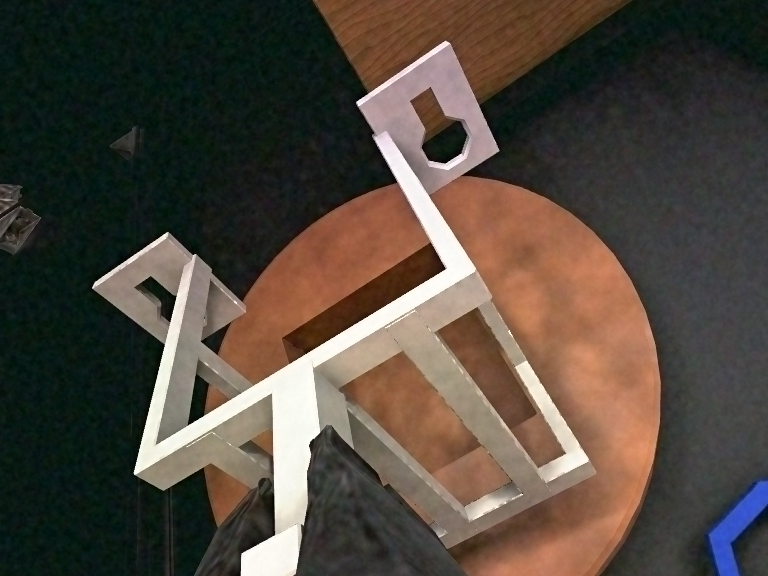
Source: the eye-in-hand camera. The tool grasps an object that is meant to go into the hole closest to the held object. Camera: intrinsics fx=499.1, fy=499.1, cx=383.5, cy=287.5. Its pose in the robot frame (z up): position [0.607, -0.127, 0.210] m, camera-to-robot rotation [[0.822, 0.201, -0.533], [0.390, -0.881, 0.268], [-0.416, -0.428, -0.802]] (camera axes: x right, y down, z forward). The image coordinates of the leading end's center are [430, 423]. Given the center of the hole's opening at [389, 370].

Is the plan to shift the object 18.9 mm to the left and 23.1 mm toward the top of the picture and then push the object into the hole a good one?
Not yet. Swing the object's tail end 7° to the right and 18° toward the bottom of the picture, pivoting on its leading end. Then make that move, and slide it straight in.

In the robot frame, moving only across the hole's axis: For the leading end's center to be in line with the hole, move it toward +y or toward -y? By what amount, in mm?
+y, 12.8 mm

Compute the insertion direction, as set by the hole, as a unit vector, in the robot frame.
[0.00, 0.00, -1.00]

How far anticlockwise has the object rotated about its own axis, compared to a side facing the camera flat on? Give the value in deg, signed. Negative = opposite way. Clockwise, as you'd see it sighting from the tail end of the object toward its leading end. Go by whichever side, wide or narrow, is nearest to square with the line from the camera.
-19

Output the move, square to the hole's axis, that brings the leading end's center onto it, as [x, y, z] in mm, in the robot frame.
[-27.0, 12.8, 0.0]

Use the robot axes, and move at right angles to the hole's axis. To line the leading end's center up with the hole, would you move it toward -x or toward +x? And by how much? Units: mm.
-x, 27.0 mm

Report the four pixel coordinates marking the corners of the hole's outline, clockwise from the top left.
[281, 338], [431, 241], [538, 414], [339, 525]

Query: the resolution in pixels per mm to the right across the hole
2.6

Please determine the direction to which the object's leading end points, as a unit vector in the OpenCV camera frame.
[0.50, 0.65, 0.57]

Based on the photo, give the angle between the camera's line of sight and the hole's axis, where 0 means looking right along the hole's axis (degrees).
30°

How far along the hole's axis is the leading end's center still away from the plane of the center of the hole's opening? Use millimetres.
12.6 mm

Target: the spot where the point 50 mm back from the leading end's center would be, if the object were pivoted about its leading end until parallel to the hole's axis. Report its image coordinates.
[353, 375]

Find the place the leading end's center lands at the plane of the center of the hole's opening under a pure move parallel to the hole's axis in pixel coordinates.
[444, 431]
